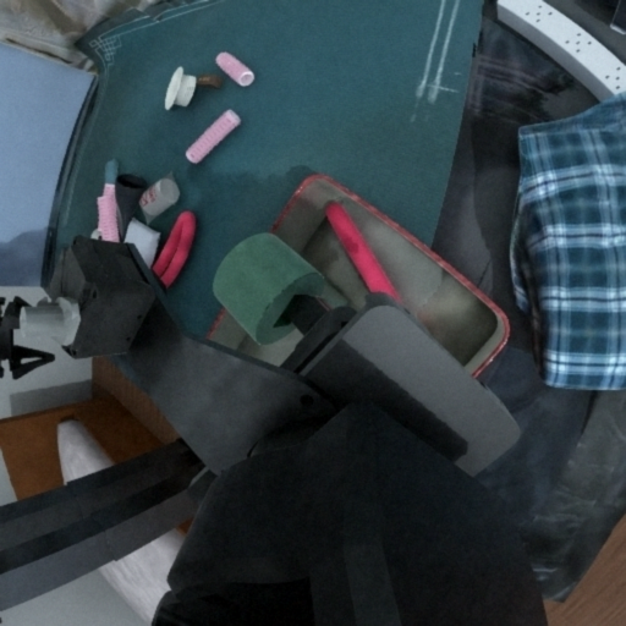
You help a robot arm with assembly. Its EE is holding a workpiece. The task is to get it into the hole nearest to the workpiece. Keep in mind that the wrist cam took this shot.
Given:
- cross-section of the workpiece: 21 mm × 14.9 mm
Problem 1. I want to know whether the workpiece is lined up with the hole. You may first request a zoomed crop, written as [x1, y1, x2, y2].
[220, 240, 350, 370]
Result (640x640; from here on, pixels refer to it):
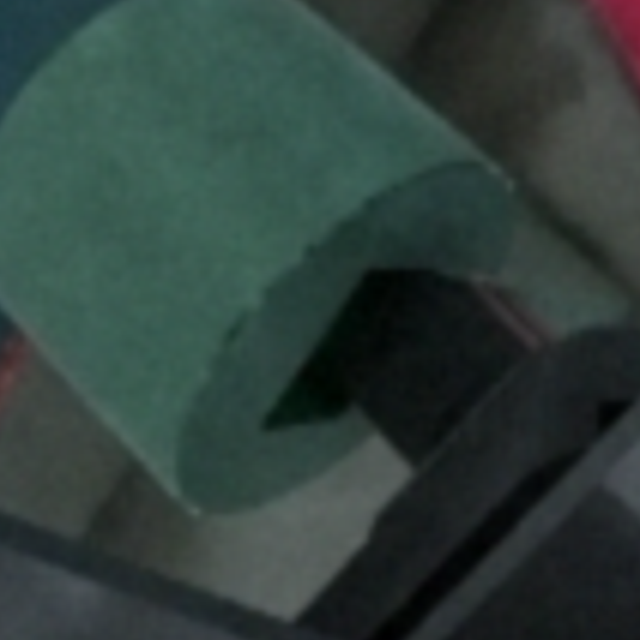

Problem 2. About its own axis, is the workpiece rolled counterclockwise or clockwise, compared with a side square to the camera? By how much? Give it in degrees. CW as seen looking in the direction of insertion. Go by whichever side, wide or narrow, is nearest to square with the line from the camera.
Counterclockwise, 18.5°

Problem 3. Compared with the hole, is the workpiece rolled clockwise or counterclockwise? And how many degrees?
Clockwise, 4.3°

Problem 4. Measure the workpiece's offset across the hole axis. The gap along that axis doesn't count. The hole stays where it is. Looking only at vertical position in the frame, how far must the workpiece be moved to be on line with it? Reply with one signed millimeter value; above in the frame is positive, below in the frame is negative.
-7.7 mm

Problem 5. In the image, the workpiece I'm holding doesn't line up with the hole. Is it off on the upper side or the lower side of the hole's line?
upper
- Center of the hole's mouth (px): [353, 348]
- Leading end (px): [401, 308]
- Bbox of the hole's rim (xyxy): [256, 268, 447, 431]
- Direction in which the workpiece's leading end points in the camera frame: [-0.64, -0.70, 0.31]
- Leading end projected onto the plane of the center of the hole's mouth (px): [395, 303]
